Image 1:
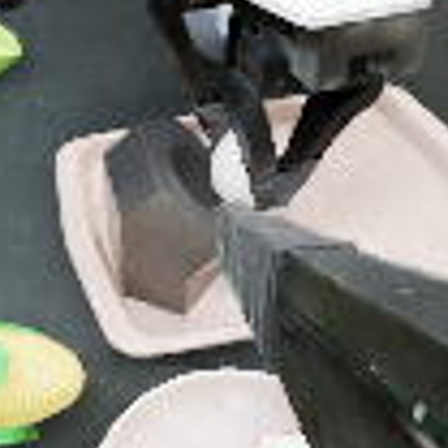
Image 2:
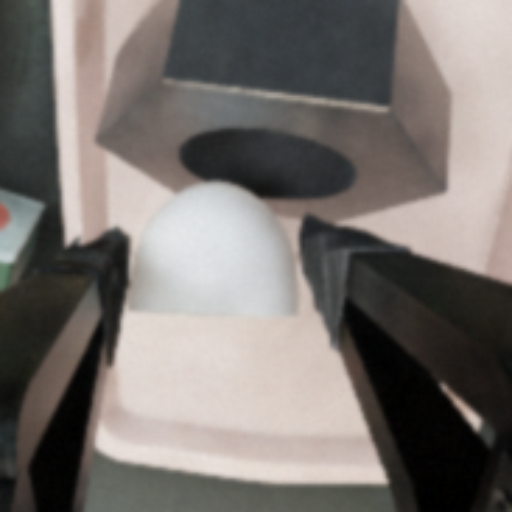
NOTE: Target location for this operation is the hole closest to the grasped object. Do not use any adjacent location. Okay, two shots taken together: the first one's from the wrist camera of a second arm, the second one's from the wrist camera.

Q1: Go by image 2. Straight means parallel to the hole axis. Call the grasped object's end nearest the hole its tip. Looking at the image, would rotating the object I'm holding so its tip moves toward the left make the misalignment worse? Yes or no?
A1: Yes

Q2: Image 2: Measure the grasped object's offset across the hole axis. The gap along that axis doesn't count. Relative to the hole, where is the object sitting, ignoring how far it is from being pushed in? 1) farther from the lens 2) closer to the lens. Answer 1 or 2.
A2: 1

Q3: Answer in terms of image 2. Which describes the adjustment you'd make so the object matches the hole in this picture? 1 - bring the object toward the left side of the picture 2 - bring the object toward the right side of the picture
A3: 2

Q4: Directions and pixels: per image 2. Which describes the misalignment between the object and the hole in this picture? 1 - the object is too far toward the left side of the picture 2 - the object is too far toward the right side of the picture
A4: 1

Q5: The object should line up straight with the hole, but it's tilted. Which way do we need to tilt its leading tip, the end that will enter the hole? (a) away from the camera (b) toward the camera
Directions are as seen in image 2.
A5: a
